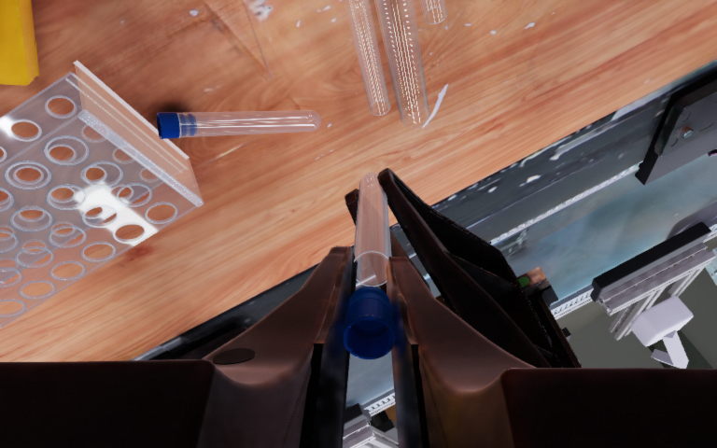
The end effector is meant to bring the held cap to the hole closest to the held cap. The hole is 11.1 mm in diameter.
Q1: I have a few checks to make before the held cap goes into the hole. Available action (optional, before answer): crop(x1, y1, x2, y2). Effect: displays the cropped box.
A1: crop(310, 230, 440, 360)
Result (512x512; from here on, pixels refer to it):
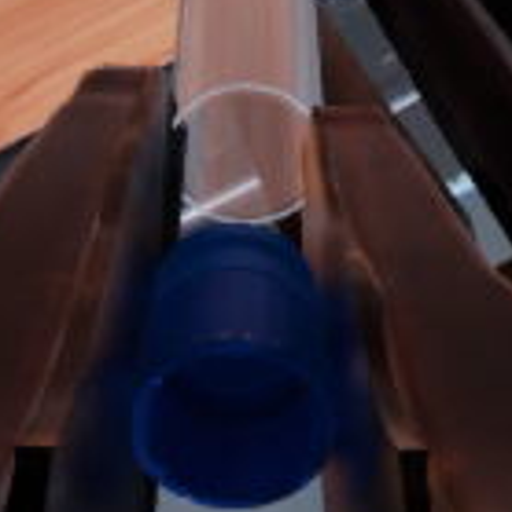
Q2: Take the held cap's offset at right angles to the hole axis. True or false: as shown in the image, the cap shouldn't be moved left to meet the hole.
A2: True
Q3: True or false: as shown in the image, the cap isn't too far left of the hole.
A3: False
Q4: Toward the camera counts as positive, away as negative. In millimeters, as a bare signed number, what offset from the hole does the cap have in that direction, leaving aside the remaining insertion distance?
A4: -2.7
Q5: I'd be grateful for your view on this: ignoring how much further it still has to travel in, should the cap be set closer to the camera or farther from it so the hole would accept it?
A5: closer
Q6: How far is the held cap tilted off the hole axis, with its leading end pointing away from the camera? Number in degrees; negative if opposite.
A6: 0
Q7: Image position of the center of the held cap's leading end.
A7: x=235, y=278
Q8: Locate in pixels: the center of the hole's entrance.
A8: x=245, y=155
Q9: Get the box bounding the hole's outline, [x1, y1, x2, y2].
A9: [169, 88, 321, 220]
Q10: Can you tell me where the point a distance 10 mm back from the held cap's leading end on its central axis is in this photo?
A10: x=233, y=363
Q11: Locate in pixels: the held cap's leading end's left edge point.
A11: x=156, y=276
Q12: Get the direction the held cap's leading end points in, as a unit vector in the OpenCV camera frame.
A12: [0.03, -0.41, 0.91]
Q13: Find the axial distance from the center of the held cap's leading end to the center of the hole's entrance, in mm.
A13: 12.4
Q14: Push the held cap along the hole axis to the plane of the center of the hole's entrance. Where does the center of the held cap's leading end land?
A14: x=237, y=186
